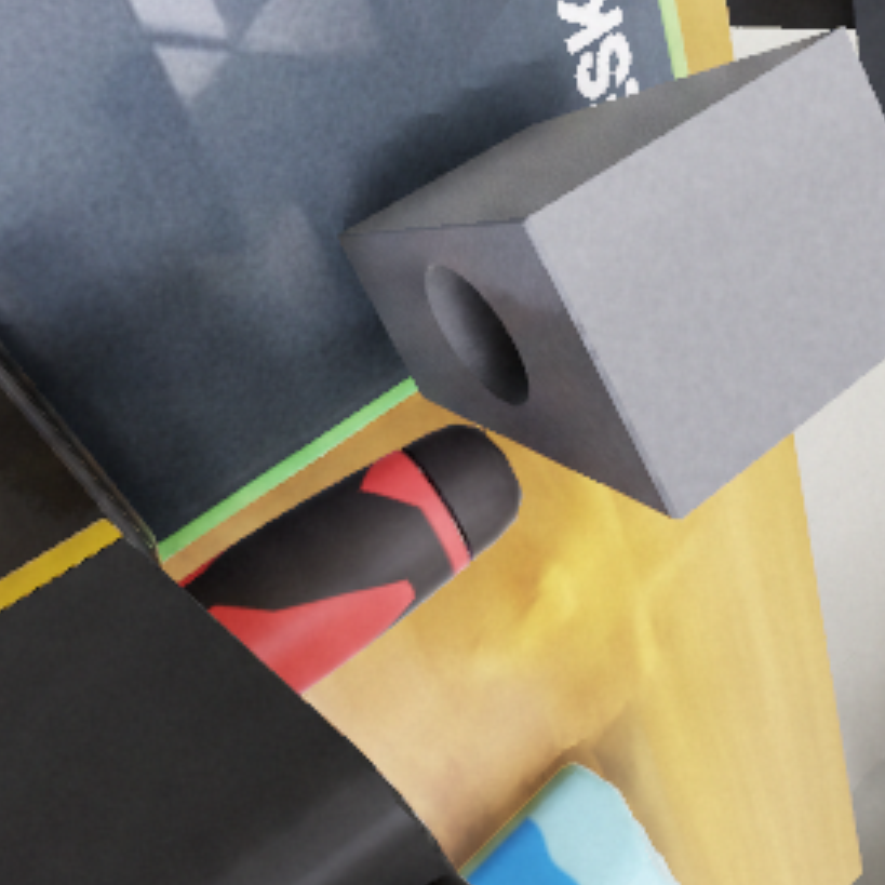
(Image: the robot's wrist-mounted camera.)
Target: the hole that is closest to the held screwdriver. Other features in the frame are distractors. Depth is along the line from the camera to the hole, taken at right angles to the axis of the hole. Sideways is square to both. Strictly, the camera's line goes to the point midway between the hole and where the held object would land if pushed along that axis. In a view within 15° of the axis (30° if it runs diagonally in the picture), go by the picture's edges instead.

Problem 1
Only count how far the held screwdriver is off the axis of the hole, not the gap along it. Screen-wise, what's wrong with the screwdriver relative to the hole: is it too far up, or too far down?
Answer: It's too far down on the screen.
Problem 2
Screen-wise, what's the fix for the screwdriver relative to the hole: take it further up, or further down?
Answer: Take it further up on the screen.
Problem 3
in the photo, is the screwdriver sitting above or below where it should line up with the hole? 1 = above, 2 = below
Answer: 2
